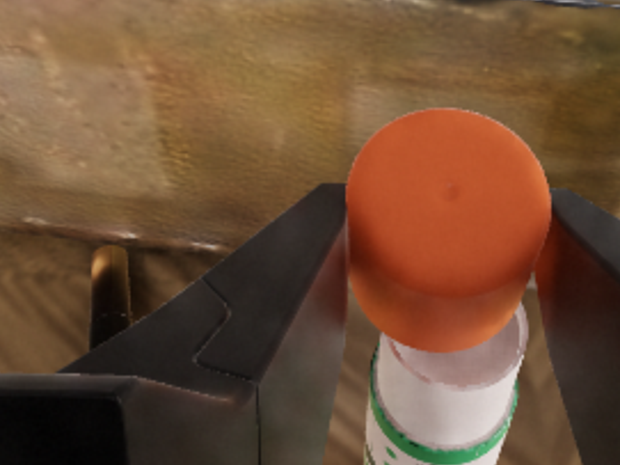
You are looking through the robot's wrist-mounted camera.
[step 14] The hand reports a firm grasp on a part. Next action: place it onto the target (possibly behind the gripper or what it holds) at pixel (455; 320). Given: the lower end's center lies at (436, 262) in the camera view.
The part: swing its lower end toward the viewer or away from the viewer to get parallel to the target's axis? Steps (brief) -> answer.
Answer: If it were straight, the part would be seen about 34° from end-on
It's seen about 22° from end-on
Its top leans 34 - 22 = 12° toward the viewer, so its lower end points away from the viewer
=> toward
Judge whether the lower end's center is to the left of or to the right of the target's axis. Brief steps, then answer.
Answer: Lower end at (436, 262), target at (455, 320)
Gap along the axis ≈ 14.6 mm
Pushed straight on, it lands at (428, 314)
Its miss has a component of 27.3 px to the left
Scale that way ≈ 6.39 px/mm
Offset = 27.3 / 6.39 = 4.3 mm
=> left
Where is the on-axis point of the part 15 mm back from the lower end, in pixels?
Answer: (444, 219)
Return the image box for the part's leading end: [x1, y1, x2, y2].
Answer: [348, 183, 525, 353]
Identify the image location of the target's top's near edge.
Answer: (443, 389)
